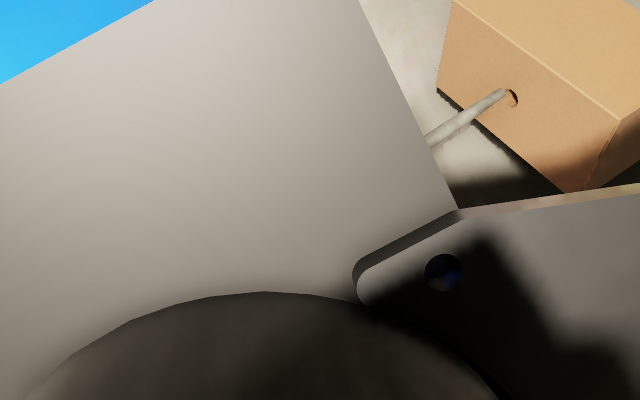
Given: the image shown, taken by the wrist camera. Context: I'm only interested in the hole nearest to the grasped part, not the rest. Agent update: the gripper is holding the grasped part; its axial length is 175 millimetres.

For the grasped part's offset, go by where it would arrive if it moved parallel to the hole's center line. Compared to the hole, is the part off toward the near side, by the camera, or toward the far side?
Toward the far side, 0.7 mm.
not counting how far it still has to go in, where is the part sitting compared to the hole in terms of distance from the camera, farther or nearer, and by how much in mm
farther, 0.7 mm
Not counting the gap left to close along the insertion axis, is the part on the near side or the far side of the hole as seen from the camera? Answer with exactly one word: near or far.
far
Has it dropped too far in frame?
No
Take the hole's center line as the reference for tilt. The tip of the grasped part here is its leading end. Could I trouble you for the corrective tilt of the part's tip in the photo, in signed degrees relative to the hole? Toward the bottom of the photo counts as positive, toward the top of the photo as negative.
+4°
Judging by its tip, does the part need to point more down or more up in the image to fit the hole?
down
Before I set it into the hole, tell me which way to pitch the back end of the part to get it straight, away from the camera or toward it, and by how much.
Toward the camera by 2°
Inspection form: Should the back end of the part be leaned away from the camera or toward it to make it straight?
The back end should be leaned 2° toward the camera.
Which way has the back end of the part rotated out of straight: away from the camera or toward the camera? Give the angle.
Away from the camera, 2°
